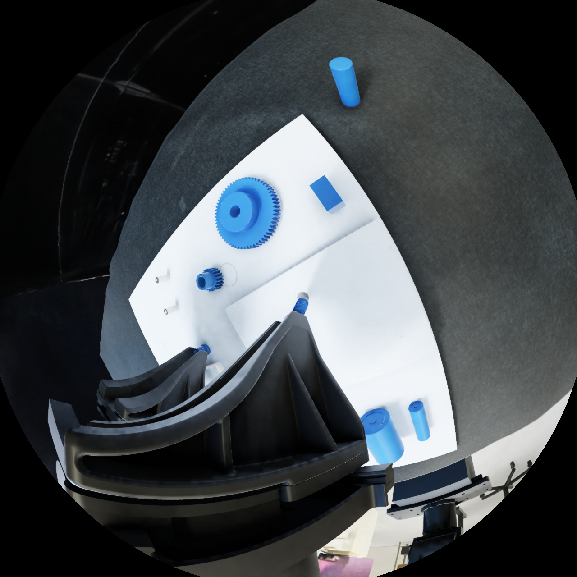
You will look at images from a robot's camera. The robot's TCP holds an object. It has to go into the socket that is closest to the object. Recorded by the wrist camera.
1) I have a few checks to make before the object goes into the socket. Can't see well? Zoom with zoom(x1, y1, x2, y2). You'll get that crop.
zoom(250, 260, 350, 360)
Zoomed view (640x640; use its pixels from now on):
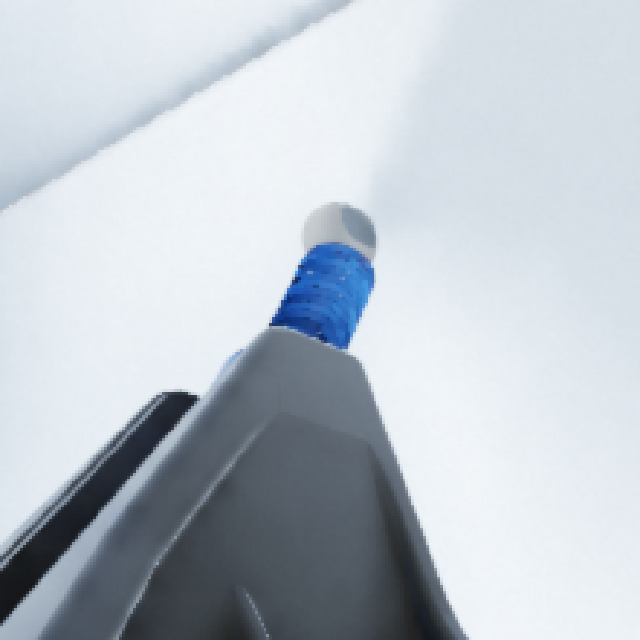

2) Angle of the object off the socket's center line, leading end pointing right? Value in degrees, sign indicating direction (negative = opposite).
-3

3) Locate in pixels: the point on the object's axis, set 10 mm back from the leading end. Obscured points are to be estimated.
(312, 328)

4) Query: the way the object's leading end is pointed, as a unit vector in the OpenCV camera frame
[0.32, -0.53, 0.79]

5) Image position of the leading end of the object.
(338, 271)

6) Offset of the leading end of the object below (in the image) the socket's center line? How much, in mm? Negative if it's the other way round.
0.5

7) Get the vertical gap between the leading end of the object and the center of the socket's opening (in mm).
9.9

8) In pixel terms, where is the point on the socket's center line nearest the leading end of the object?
(309, 263)

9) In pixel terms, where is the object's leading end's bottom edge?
(341, 302)

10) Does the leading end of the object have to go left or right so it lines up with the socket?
left

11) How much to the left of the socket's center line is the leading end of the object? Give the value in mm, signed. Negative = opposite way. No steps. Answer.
-3.3

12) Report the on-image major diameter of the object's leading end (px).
77

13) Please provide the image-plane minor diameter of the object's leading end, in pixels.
58

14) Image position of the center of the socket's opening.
(339, 240)

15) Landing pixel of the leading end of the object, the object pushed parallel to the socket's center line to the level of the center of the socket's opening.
(366, 248)

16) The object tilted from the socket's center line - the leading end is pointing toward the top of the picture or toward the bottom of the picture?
up

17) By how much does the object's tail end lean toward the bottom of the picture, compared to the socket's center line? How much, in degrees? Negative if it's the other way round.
20
